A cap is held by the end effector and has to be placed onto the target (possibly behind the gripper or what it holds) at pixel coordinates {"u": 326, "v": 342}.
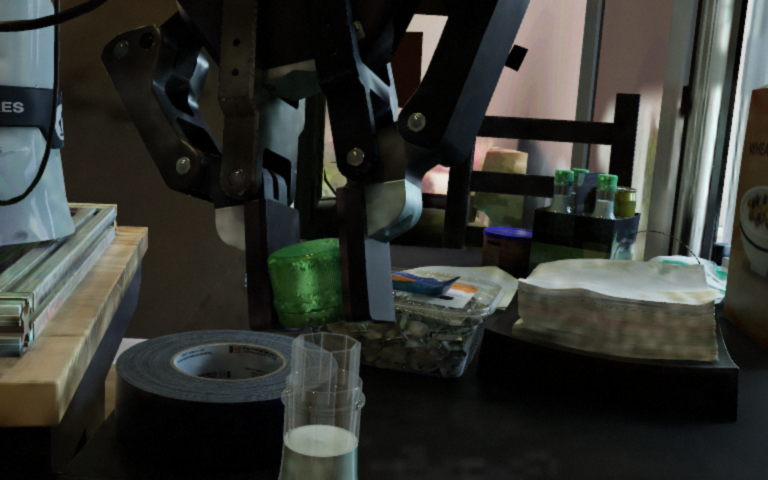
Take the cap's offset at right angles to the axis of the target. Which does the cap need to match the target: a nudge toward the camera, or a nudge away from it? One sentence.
It needs a nudge away from the camera.
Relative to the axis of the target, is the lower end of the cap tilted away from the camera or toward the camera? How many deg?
0°
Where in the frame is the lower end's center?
(322, 313)
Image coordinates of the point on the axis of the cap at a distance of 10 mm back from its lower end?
(315, 280)
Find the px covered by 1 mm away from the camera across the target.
1.0
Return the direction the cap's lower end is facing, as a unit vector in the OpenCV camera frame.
[0.17, 0.97, 0.18]
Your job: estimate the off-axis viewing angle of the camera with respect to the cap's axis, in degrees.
75
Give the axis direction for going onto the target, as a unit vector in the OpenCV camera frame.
[-0.07, 0.98, 0.17]
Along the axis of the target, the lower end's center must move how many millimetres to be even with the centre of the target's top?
11.3 mm
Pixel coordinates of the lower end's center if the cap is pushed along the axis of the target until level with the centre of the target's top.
(320, 351)
